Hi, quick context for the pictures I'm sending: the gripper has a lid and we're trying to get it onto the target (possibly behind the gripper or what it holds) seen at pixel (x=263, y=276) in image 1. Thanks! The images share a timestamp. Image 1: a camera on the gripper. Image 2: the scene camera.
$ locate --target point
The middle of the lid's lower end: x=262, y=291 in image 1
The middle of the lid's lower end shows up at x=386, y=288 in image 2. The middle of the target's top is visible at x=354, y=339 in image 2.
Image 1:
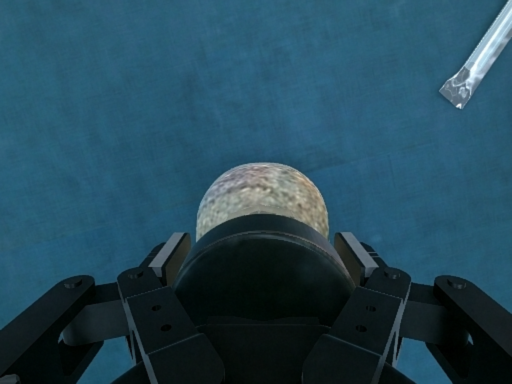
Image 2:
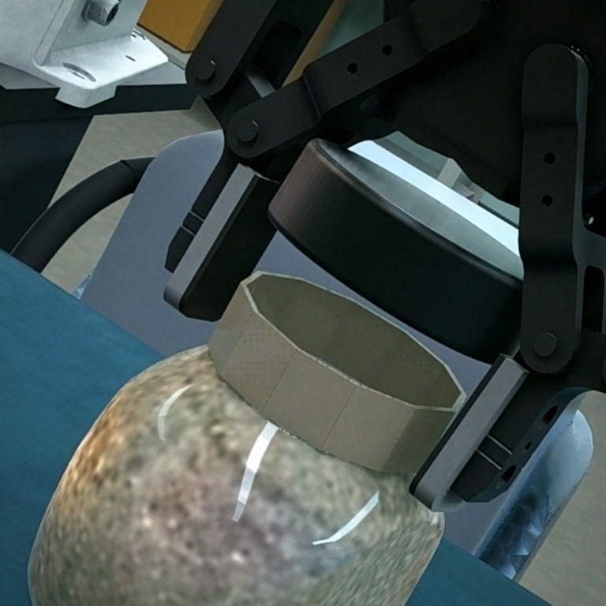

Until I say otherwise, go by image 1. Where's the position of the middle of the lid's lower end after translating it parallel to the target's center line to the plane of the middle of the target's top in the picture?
x=262, y=277

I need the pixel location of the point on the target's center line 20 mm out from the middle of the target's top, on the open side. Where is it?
x=264, y=297

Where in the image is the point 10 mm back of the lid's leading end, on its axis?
x=262, y=307

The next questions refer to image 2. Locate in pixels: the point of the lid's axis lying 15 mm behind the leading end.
x=422, y=233

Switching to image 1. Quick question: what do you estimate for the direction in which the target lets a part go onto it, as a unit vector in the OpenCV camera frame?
[0.01, -0.12, 0.99]

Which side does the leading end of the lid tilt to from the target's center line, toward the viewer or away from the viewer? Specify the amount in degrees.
7° toward

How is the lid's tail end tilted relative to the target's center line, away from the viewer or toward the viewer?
Away

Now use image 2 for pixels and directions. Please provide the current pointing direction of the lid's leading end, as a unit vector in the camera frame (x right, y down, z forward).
[-0.53, 0.83, 0.17]

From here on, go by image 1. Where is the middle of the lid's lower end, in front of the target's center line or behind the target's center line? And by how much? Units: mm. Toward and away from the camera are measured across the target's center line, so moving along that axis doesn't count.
0.3 mm behind

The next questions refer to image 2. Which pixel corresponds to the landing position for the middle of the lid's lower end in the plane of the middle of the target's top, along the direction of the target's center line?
x=357, y=340
